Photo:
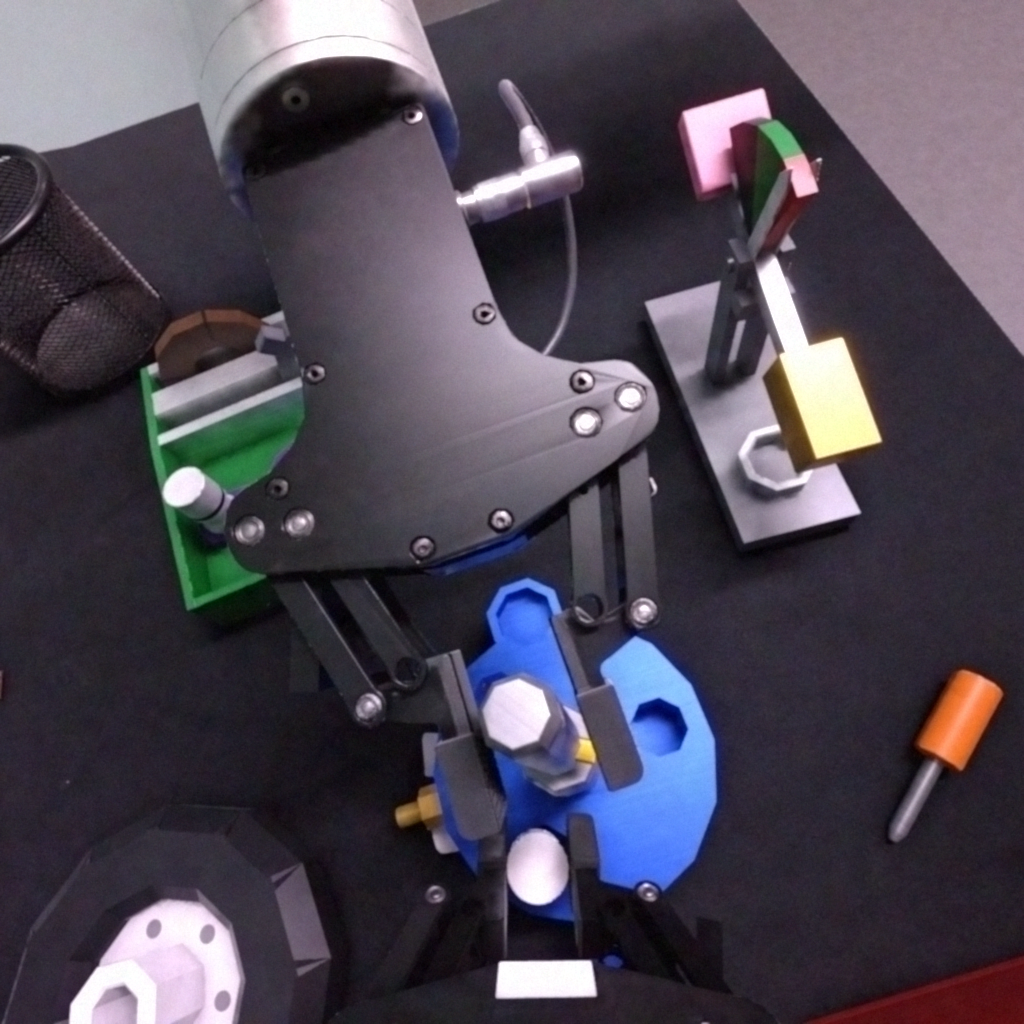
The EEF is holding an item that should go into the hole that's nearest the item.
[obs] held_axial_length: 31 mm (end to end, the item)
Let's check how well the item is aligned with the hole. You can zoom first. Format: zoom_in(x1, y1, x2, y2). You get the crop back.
zoom_in(470, 780, 610, 920)
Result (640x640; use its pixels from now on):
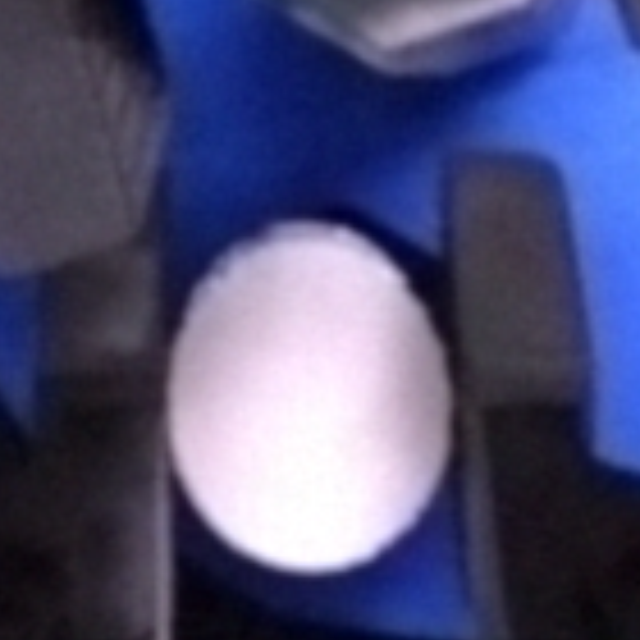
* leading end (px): (304, 361)
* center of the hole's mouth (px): (337, 354)
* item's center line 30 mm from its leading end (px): (308, 400)
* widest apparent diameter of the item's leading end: 283 px
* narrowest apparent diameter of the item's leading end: 247 px
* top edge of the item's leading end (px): (302, 222)
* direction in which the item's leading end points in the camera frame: [0.03, 0.42, 0.91]
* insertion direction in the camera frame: [0.16, 0.41, 0.90]

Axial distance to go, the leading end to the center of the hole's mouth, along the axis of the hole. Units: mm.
Unclear from nearly end-on: probably 0 to 19 mm. A look from the side would help.
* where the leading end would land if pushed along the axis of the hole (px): (308, 358)

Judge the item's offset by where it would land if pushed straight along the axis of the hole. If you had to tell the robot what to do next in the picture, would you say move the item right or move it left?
I'd say move it right.

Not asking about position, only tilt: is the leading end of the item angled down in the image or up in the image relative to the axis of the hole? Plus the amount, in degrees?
0°

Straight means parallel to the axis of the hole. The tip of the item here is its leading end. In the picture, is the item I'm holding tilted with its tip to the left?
Yes

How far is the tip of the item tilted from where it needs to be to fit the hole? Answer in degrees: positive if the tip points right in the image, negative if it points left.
-8°

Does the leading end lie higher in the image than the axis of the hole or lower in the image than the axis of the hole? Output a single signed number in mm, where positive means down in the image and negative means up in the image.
0.3
